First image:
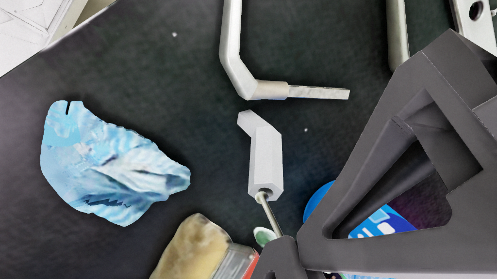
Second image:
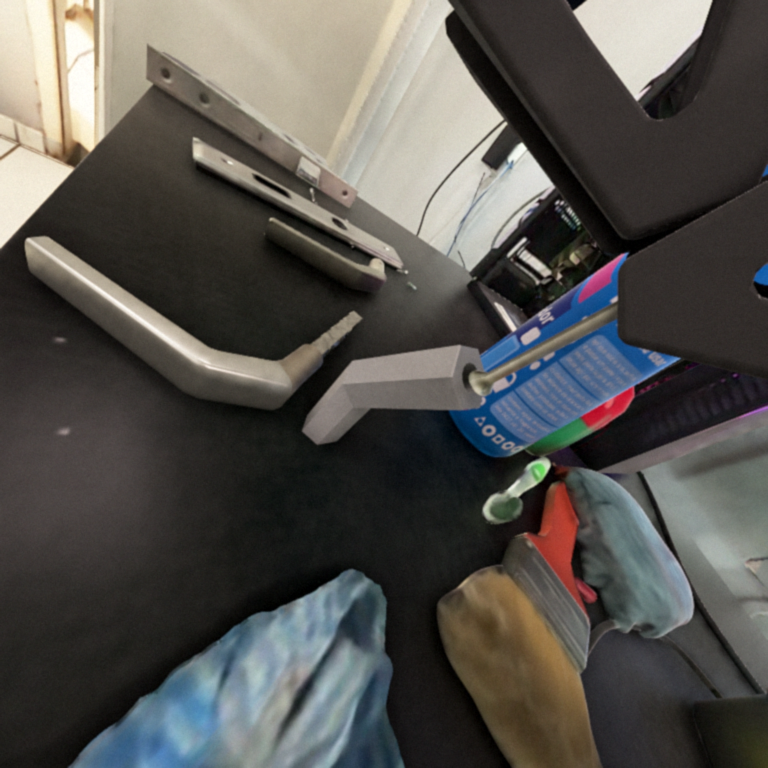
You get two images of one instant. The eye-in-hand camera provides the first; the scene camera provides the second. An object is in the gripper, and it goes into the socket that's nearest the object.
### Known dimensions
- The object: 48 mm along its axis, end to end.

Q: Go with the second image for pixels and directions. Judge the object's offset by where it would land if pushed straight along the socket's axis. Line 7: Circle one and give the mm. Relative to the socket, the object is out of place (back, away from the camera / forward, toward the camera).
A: Forward, toward the camera, 1.0 mm
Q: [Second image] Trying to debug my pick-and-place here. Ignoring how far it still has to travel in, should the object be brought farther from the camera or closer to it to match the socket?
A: Farther
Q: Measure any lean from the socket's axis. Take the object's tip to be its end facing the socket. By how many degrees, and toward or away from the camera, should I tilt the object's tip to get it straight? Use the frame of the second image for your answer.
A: 2 degrees, toward the camera.
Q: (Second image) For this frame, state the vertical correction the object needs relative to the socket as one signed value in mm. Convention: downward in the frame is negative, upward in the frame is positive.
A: +1.8 mm
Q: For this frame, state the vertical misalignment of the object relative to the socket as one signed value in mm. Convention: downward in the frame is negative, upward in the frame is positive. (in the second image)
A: -1.8 mm
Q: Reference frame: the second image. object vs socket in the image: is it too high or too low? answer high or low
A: low
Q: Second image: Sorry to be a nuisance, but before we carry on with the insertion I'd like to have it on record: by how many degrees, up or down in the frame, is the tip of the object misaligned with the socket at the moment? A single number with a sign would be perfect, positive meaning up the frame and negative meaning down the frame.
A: -24°
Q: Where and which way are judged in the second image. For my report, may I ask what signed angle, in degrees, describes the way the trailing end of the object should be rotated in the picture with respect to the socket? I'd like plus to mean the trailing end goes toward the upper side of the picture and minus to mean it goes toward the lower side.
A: -24°
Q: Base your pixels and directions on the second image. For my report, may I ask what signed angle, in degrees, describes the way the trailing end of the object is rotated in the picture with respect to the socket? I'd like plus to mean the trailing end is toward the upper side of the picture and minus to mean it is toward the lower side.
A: +24°
